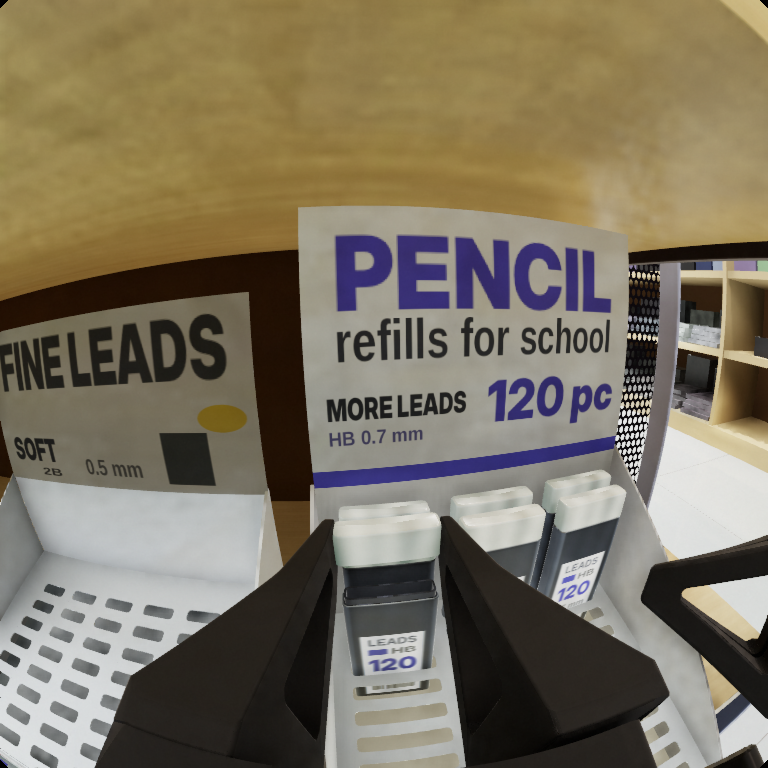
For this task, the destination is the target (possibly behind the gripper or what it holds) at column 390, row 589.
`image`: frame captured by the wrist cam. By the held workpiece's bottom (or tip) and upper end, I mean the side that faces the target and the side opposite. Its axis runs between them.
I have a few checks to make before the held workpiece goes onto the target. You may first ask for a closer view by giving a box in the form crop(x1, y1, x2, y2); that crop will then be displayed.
crop(300, 480, 490, 670)
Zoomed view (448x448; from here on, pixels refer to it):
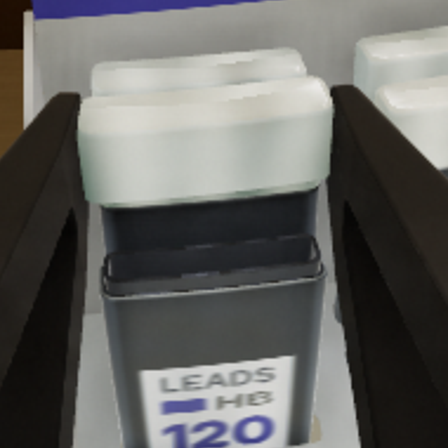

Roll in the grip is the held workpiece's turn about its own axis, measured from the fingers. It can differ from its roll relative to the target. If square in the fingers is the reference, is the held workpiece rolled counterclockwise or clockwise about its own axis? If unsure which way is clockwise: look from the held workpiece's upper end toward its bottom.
counterclockwise

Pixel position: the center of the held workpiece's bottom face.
(207, 175)

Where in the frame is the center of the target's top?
(212, 259)

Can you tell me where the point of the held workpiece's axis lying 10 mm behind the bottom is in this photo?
(204, 116)

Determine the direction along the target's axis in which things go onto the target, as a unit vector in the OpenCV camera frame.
[0.02, 0.98, 0.22]

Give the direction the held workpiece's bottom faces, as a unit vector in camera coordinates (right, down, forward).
[0.03, 0.97, 0.25]

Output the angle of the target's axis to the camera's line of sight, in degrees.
45°

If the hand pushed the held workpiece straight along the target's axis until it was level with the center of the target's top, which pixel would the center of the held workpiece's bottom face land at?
(208, 259)
